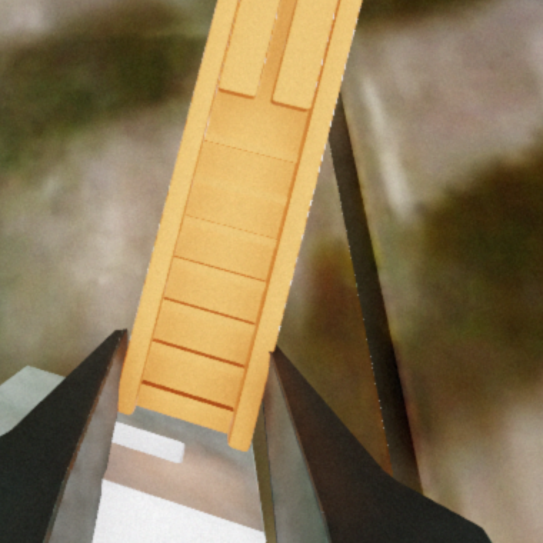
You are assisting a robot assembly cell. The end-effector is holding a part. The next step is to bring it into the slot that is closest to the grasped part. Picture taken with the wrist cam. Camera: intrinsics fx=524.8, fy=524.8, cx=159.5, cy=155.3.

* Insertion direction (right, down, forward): [-0.24, 0.97, -0.09]
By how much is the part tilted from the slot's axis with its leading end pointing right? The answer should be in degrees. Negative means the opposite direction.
-1
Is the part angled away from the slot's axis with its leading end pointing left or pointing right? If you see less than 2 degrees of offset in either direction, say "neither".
neither
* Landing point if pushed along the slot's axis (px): x=173, y=451
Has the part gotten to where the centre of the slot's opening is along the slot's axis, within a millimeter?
No
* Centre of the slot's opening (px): x=115, y=431
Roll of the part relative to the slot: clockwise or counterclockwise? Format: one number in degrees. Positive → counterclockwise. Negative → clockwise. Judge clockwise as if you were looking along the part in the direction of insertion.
+2
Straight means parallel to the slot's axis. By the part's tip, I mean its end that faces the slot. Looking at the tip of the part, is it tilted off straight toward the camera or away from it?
Away
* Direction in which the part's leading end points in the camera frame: [-0.25, 0.97, -0.03]
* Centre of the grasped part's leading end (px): x=180, y=422
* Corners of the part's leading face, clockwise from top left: x=118, y=393, x=246, y=433, x=248, y=455, x=110, y=411
